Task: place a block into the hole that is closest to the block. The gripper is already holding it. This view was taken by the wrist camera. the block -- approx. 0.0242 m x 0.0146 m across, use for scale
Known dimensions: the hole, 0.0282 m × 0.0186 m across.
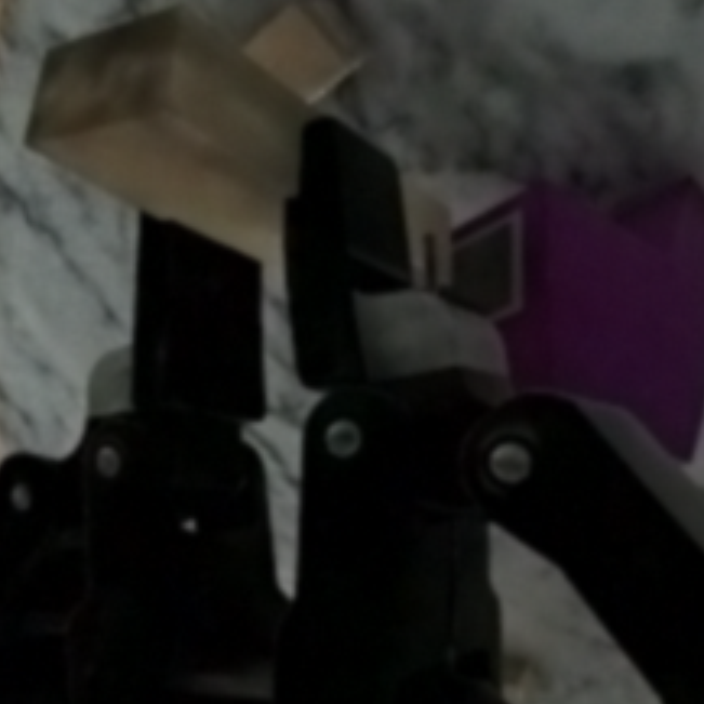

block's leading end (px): (391, 256)
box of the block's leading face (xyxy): [332, 208, 453, 301]
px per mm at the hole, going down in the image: 5.2
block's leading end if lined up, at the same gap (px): (393, 256)
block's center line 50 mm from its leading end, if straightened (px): (159, 125)
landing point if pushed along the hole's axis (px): (454, 288)

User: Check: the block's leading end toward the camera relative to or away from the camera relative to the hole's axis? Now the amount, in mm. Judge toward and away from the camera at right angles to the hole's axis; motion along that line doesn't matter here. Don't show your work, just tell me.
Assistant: away, 0.7 mm

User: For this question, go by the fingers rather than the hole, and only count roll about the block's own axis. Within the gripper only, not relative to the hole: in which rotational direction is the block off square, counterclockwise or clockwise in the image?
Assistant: Clockwise

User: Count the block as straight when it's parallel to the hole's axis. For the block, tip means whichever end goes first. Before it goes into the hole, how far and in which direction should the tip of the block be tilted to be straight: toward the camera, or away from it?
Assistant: 25° toward the camera

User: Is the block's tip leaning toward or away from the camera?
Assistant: It's leaning away from the camera.

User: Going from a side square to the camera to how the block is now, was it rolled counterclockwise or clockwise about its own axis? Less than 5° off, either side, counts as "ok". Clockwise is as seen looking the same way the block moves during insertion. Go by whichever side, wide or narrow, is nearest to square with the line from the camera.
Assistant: counterclockwise
